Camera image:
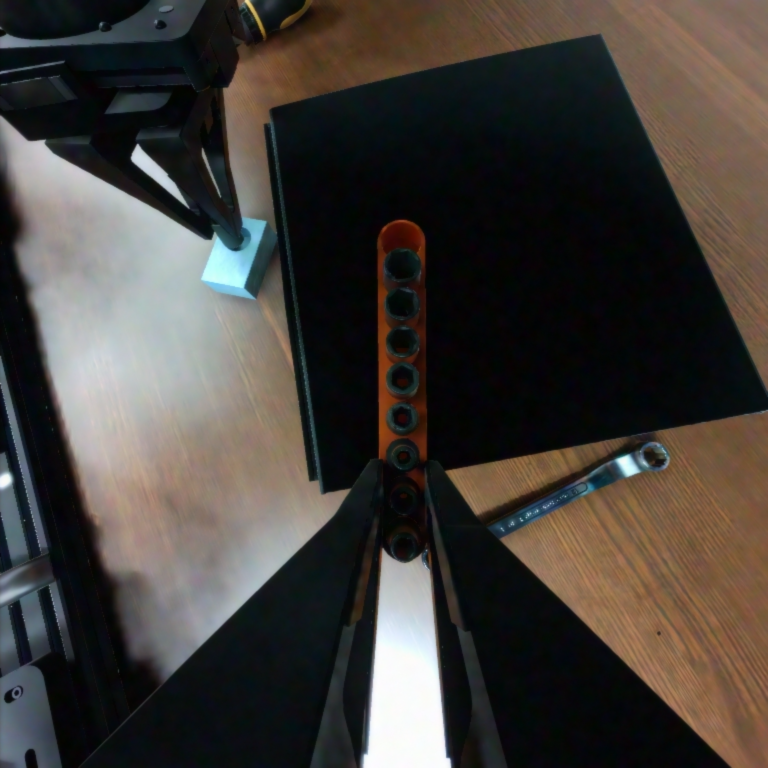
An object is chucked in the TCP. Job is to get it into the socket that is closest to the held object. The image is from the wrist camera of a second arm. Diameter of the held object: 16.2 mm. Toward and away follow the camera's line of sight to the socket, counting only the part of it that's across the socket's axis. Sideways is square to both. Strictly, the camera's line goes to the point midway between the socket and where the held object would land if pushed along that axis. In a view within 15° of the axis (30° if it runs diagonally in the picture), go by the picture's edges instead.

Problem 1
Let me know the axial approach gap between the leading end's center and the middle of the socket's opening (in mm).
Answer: 4 mm
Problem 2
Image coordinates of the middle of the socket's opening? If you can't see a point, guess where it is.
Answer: [237, 239]
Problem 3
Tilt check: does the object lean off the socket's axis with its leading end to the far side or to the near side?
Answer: Near side
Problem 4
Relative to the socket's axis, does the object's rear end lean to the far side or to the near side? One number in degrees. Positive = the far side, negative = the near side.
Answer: 9
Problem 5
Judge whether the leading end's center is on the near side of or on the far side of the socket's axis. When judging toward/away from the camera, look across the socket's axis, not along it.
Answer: Near side
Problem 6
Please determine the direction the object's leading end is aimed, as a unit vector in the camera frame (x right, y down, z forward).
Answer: [0.06, 0.39, 0.92]
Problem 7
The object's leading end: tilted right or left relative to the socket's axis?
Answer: Left
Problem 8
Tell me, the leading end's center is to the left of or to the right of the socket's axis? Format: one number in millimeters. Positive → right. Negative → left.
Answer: -3
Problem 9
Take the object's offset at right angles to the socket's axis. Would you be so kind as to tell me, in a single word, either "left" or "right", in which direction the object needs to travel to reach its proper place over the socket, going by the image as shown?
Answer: right
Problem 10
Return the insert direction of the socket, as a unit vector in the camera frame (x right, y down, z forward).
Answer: [0.07, 0.18, 0.98]
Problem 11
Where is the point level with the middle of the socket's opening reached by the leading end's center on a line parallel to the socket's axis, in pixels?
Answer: [237, 244]
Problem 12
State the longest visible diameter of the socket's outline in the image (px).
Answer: 28 px
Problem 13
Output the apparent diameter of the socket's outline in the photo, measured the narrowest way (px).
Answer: 23 px
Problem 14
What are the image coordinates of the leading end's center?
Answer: [234, 241]
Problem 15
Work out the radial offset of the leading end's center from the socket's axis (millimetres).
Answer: 5 mm
